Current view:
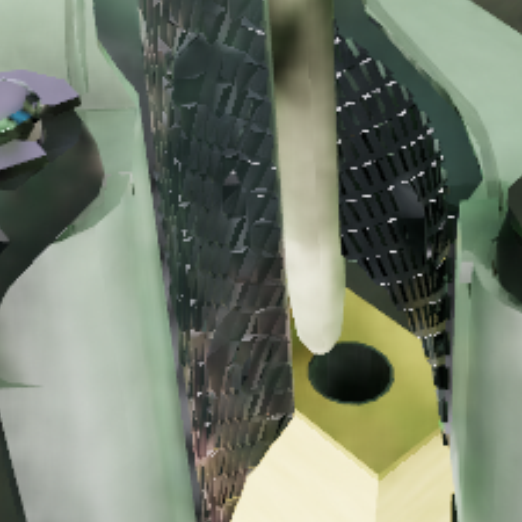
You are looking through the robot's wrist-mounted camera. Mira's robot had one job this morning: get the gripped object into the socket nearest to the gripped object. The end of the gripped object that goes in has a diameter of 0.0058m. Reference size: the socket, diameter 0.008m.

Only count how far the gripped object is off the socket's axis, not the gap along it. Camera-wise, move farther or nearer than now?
Nearer
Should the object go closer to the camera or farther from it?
Closer
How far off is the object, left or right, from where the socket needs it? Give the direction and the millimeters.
3 mm left
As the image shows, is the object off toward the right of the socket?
No
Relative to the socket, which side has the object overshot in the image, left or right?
Left
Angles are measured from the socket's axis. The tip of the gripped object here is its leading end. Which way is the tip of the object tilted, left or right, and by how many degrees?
Right, 5 degrees
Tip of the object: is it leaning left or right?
Right.
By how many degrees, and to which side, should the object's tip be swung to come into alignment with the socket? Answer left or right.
5 degrees, left
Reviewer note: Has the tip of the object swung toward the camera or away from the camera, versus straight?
The tip has swung 2° toward the camera.
